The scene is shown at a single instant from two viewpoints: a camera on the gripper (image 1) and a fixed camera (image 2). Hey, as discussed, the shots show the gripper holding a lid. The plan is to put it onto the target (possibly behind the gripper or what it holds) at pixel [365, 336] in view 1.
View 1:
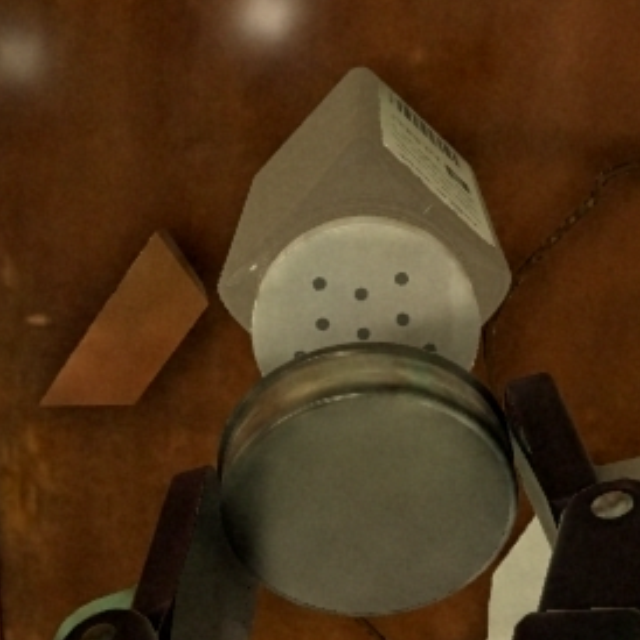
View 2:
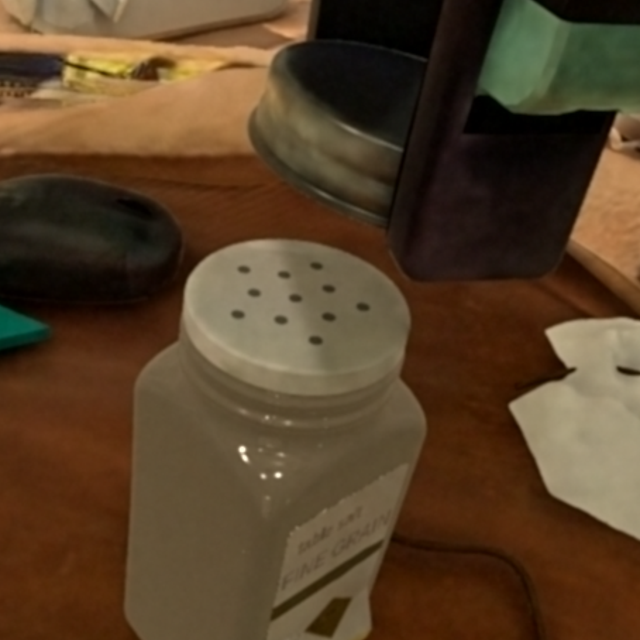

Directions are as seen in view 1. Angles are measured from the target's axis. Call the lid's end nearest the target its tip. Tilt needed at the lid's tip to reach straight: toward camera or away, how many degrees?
Away, 9°
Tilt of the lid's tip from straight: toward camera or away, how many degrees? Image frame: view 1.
Toward, 9°
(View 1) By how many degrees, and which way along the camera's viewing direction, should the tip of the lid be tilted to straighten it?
9° away from the camera
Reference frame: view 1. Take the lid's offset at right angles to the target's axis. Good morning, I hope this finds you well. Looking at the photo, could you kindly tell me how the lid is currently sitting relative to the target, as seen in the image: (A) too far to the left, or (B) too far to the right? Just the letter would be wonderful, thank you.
A
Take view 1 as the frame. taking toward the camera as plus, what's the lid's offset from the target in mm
-9.9 mm
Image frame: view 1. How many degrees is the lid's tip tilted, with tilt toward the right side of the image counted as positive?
-2°
